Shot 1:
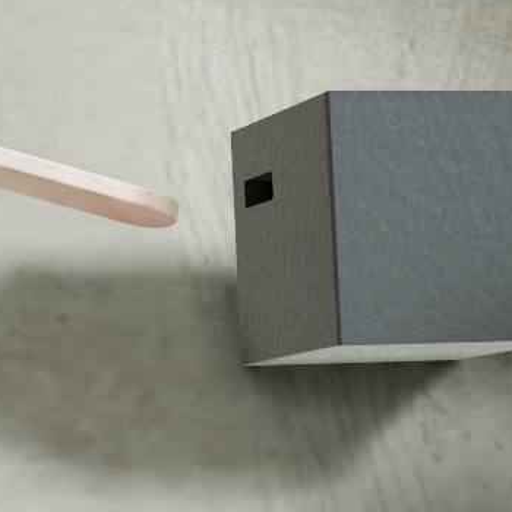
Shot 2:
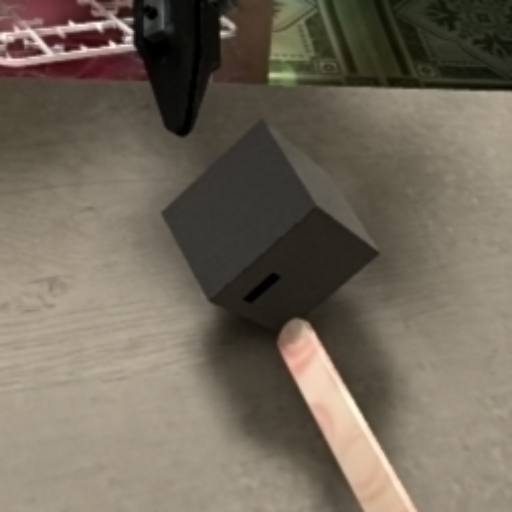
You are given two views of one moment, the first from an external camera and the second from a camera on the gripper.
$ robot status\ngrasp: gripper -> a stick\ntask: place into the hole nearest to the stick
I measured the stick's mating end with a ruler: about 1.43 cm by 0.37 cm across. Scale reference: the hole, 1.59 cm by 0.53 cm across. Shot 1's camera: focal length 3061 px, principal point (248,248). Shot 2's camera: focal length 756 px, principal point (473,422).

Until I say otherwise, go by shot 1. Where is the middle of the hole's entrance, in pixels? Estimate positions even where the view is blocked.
(258,190)
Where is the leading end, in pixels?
(174,217)
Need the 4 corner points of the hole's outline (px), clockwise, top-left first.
(244,181), (272,170), (273,199), (245,208)
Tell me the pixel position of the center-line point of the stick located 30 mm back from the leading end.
(27,175)
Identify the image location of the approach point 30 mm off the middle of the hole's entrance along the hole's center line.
(107,191)
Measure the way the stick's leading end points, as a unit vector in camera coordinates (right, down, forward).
[0.89, 0.25, 0.38]
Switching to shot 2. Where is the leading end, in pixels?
(288,326)
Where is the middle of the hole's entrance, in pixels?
(261,288)
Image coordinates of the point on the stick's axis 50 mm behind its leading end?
(338,418)
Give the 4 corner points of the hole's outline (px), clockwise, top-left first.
(241,299), (272,272), (281,276), (250,303)
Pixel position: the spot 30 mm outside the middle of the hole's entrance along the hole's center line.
(297,350)
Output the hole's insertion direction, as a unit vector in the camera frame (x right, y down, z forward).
[-0.51, -0.79, 0.33]
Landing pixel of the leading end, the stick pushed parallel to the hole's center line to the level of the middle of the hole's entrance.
(269,292)
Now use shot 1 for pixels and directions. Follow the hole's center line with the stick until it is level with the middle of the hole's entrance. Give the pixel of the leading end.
(259,216)
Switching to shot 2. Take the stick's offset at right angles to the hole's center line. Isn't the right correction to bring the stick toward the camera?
Yes
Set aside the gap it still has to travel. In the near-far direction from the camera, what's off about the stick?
It's too far from the camera.
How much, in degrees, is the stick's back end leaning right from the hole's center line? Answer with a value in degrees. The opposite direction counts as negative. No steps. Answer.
-1
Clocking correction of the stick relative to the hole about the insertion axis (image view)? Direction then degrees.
CW 5 deg
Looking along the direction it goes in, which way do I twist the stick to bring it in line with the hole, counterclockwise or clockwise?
Twist it 5° clockwise.
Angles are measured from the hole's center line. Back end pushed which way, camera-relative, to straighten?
Away from the camera.
